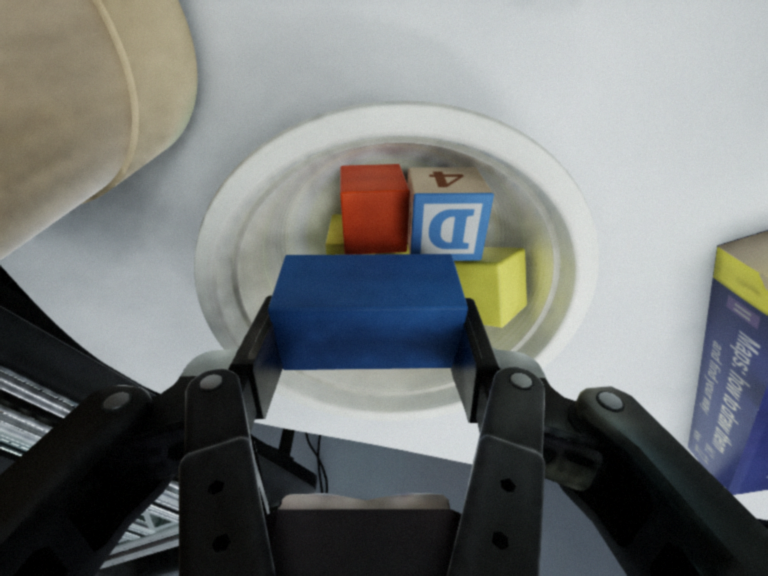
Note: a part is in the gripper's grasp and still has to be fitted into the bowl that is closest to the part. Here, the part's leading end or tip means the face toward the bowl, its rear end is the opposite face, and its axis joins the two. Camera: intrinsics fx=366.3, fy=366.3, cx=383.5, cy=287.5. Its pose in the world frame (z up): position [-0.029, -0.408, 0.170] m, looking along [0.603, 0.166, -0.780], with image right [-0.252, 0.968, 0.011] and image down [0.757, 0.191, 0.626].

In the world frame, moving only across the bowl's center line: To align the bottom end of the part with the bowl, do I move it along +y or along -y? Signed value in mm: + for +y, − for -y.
14.3
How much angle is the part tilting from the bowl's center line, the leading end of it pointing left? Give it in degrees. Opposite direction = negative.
1
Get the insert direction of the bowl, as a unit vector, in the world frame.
[0.00, 0.00, -1.00]
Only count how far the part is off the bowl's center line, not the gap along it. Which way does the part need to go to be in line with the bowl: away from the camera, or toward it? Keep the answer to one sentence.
It needs to go away from the camera.
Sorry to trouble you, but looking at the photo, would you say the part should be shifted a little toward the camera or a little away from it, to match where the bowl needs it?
away
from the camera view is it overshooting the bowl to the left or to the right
to the left
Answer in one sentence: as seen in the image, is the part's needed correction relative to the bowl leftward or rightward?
Its needed correction is rightward.
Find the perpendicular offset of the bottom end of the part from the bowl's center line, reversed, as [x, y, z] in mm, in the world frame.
[13.3, 14.3, 0.0]
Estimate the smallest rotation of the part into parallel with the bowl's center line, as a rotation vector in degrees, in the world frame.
[1, 0, 0]
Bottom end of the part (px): (369, 284)
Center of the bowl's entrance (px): (396, 314)
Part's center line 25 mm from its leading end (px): (369, 333)
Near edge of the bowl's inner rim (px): (399, 135)
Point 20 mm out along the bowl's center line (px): (398, 352)
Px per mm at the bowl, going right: 2.5
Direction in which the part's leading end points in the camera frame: [-0.03, -0.63, 0.78]
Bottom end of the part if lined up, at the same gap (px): (396, 316)
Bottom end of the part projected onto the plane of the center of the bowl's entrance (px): (369, 282)
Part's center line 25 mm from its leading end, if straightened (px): (368, 332)
